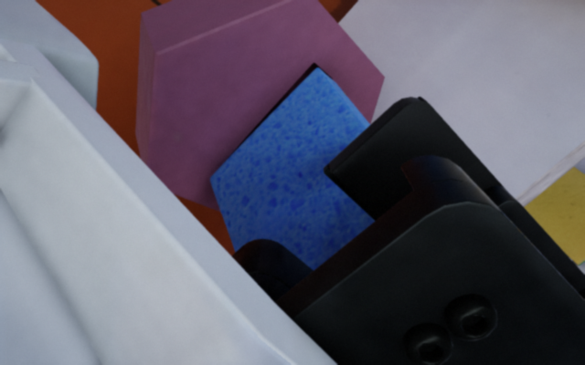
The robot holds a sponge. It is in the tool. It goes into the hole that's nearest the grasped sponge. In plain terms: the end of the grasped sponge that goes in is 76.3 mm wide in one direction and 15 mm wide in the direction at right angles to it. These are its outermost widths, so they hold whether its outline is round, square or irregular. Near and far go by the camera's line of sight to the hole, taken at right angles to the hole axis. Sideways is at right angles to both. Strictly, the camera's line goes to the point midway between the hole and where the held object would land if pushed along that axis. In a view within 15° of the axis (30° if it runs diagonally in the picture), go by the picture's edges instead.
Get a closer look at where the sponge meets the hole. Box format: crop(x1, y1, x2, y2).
crop(130, 0, 420, 290)
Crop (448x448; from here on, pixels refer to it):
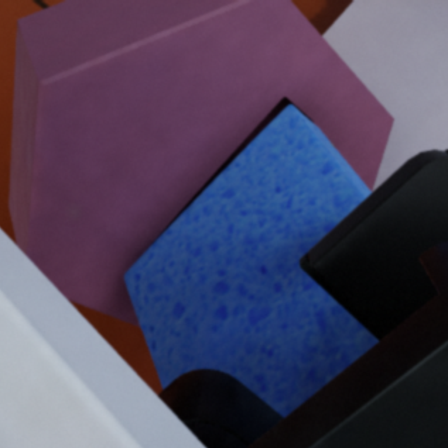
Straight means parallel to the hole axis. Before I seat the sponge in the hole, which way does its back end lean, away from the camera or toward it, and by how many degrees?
Away from the camera, by 2.4 degrees.
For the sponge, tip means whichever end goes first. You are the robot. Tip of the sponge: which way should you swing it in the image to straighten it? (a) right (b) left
b
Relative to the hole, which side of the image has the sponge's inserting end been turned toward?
Right
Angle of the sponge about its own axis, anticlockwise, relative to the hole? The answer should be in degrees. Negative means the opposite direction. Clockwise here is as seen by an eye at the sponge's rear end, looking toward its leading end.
0.7
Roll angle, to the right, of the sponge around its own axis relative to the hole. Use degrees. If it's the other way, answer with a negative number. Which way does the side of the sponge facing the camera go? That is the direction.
-0.7
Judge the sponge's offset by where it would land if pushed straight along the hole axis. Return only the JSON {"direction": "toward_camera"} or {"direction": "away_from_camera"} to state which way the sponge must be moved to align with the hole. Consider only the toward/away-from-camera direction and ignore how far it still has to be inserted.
{"direction": "away_from_camera"}
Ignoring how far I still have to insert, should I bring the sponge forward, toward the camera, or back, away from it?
I should bring it back.
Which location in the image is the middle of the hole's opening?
[217, 199]
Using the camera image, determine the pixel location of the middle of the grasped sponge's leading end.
[214, 202]
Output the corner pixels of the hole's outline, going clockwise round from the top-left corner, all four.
[285, 94], [314, 122], [160, 286], [126, 270]
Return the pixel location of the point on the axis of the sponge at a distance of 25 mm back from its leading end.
[242, 256]
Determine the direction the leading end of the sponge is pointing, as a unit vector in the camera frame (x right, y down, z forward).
[-0.36, -0.69, 0.63]
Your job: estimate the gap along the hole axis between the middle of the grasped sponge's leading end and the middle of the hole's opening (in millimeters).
6.6
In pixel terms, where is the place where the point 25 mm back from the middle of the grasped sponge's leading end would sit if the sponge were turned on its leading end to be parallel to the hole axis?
[244, 252]
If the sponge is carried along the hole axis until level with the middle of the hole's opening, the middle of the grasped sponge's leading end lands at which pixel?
[207, 191]
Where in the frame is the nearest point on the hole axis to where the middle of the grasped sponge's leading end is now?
[224, 210]
